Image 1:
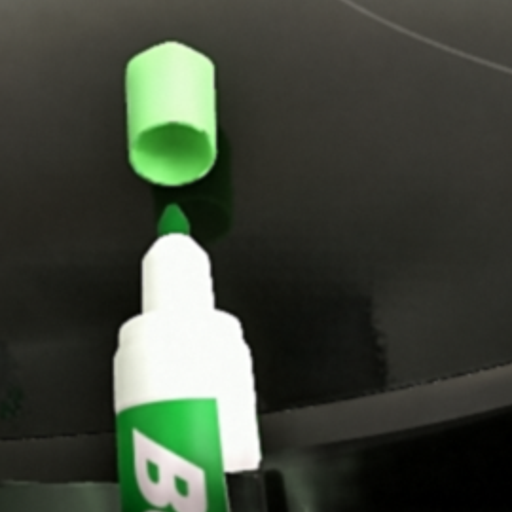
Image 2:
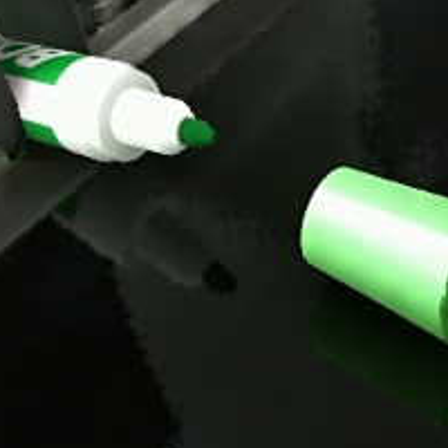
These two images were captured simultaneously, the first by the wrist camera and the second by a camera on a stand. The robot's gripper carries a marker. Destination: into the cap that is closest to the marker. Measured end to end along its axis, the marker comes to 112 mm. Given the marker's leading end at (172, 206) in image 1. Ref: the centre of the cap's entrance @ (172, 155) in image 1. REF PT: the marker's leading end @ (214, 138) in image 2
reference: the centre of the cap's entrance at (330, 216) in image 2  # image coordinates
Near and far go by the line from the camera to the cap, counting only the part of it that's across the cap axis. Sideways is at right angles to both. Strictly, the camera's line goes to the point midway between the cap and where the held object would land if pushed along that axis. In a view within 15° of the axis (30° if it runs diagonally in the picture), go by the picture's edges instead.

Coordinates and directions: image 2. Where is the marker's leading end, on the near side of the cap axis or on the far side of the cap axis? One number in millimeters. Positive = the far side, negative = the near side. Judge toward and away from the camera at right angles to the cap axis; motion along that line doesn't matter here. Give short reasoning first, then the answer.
Image 2: leading end at (214, 138), cap at (330, 216)
Image 1: leading end at (172, 206), cap at (172, 155)
Let g be the gap along the axis, d the offset away from image 2's camera, and s the offset downward in image 2
s ≈ -4.2 mm
In image 2 it looks 20.5 mm out along the axis: 0.9 g - 0.43 d = 20.5
In image 1 it looks 7.5 mm out along the axis: 0.67 g + 0.64 d + 0.38 s = 7.5
Solving: g = 19.7 mm, d = -6.4 mm
Answer: -6.4
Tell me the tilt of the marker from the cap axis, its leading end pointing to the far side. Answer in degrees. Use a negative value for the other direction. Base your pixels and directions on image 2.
-9
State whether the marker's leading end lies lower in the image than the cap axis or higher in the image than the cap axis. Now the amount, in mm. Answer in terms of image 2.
4.2 mm higher
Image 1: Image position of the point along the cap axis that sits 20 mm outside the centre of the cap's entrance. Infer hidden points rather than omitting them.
(176, 241)
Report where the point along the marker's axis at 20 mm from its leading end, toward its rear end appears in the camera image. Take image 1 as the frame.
(180, 336)
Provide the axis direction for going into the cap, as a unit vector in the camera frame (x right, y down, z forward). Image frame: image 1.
[-0.09, -0.73, 0.68]
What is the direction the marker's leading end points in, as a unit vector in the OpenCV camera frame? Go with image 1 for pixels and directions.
[-0.10, -0.84, 0.53]
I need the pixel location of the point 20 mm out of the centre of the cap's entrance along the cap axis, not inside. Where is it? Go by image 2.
(222, 169)
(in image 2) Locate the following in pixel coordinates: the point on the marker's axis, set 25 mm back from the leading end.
(106, 110)
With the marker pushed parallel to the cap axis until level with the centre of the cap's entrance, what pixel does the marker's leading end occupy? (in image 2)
(322, 182)
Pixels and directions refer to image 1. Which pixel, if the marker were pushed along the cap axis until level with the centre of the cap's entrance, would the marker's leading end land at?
(169, 122)
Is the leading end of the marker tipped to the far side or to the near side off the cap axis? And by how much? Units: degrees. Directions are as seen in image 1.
11° to the near side
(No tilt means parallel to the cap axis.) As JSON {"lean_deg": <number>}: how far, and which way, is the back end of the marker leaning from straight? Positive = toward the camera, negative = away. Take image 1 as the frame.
{"lean_deg": -11}
